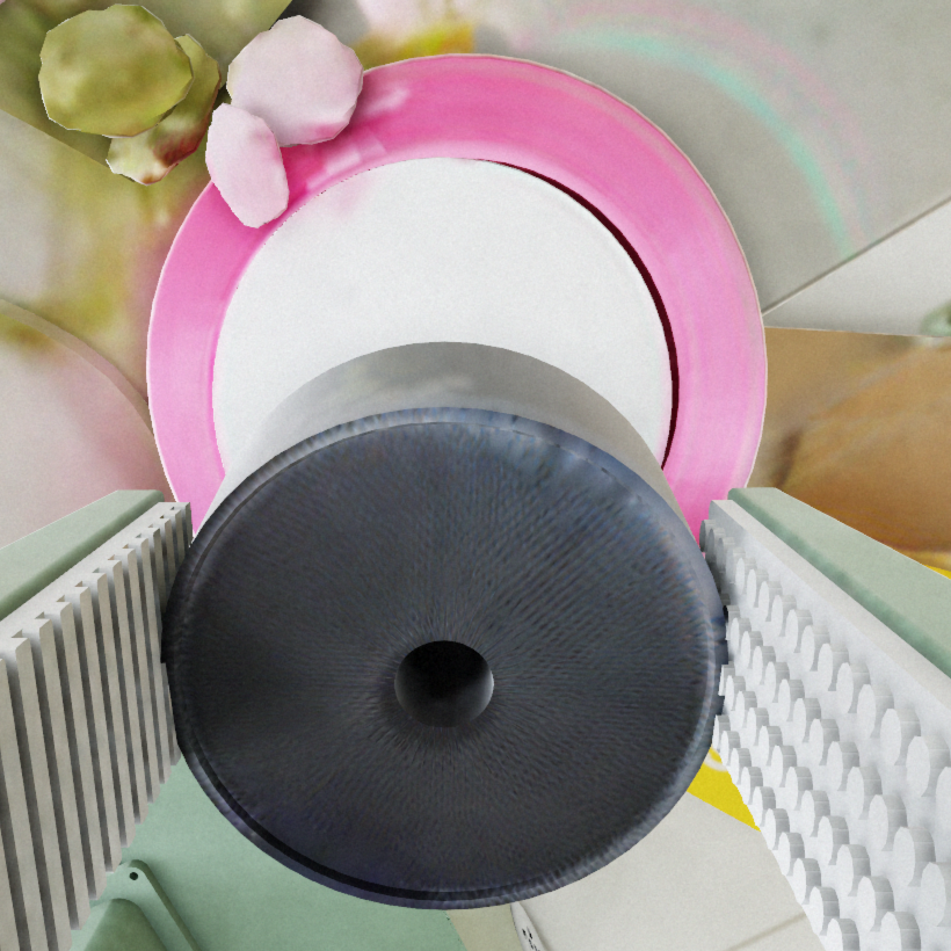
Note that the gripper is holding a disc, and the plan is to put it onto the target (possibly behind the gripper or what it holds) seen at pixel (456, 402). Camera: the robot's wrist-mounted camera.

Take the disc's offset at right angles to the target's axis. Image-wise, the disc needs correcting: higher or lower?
Higher
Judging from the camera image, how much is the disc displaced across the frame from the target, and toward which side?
1.4 mm toward the left
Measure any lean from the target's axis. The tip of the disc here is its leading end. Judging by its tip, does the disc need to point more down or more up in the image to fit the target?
down
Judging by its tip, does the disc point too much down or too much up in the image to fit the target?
up
